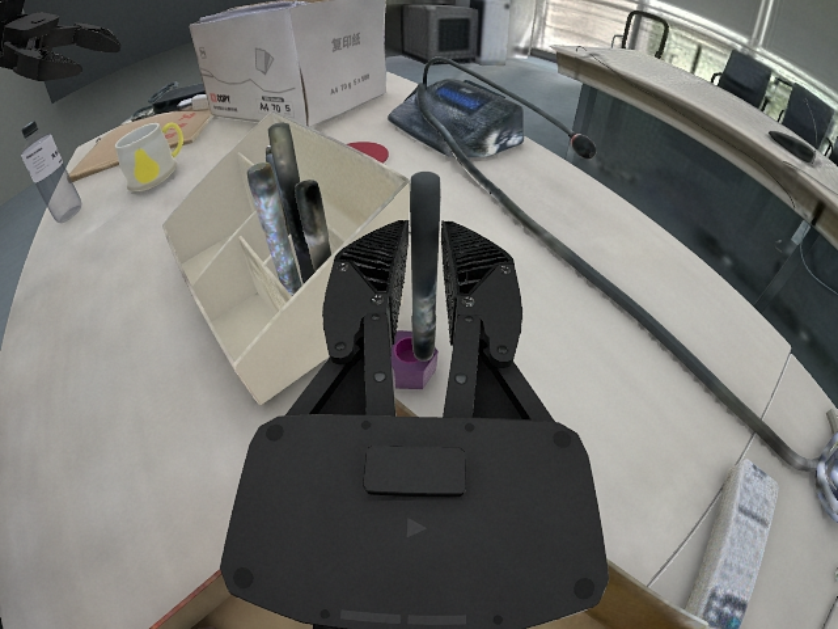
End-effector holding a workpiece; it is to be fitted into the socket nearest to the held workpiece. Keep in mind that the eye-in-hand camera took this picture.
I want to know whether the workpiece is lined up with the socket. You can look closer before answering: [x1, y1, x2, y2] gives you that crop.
[360, 270, 500, 410]
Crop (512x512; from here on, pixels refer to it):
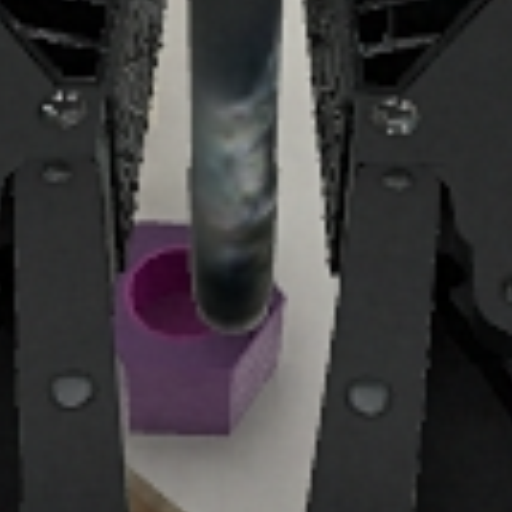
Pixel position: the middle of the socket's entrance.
(182, 292)
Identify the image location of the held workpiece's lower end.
(232, 306)
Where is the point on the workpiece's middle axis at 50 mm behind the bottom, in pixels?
(234, 142)
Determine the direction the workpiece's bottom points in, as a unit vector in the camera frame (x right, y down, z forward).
[0.00, 0.64, 0.77]
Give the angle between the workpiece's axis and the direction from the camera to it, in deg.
34°
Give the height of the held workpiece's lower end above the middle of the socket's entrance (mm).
1 mm
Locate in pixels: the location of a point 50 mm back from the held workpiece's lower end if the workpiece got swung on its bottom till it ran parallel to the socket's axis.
(240, 142)
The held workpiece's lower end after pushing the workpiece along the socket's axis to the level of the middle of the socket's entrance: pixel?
(232, 310)
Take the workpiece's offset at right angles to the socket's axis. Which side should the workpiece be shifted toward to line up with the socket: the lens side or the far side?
the far side
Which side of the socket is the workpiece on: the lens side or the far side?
the lens side
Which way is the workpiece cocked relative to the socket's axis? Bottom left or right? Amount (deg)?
Right, 1°
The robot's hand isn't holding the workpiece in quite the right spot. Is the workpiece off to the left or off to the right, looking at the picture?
It's off to the right.
